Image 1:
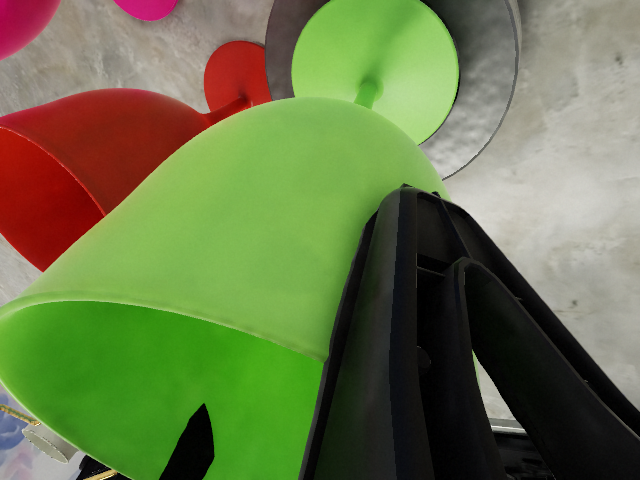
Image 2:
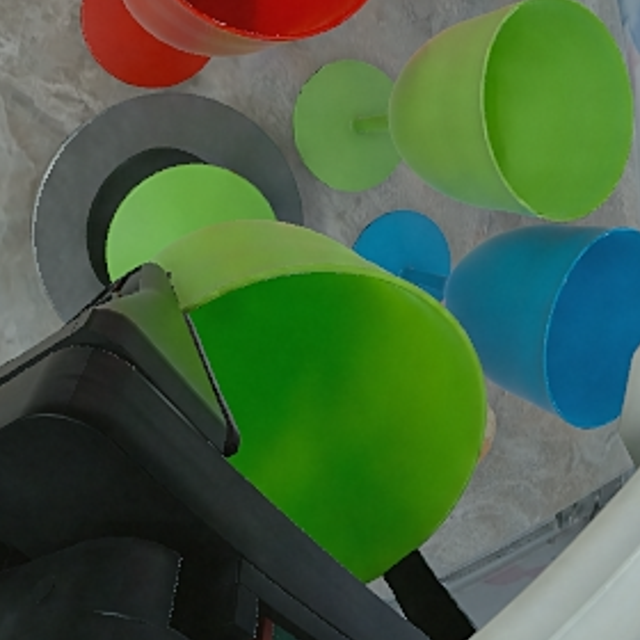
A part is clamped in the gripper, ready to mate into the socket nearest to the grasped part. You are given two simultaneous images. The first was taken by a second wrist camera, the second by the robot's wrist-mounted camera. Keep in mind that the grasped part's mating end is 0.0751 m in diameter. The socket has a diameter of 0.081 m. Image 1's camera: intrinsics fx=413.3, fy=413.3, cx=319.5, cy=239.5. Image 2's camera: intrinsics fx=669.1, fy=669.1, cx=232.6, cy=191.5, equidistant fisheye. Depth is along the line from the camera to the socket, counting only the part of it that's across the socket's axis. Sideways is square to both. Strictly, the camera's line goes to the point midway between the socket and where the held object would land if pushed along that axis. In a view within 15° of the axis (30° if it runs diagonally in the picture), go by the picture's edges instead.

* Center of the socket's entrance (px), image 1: (376, 79)
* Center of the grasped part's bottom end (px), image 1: (371, 82)
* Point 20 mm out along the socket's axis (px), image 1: (364, 90)
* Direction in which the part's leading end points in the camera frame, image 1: [0.24, -0.66, 0.72]
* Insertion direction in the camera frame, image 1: [0.39, -0.56, 0.73]
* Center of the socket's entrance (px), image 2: (174, 234)
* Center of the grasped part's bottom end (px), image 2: (194, 251)
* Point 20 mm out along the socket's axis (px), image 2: (185, 239)
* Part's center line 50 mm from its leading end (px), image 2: (212, 287)
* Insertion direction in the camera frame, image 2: [-0.31, -0.04, 0.95]
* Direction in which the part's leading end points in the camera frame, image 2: [-0.18, -0.17, 0.97]
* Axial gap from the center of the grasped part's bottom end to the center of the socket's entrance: 22.4 mm
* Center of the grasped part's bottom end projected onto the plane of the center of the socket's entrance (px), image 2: (182, 245)
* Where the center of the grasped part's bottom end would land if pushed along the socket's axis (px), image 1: (385, 69)

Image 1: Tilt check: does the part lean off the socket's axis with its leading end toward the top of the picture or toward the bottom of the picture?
Up

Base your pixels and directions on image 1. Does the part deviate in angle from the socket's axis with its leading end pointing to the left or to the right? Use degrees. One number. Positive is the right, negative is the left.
-9

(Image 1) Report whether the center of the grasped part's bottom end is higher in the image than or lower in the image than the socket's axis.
Higher

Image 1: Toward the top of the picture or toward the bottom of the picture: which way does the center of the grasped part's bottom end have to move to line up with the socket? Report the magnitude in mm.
Down, 4.9 mm

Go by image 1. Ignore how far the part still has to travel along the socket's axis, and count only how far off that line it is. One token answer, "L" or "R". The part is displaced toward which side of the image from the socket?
R

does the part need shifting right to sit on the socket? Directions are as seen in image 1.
no
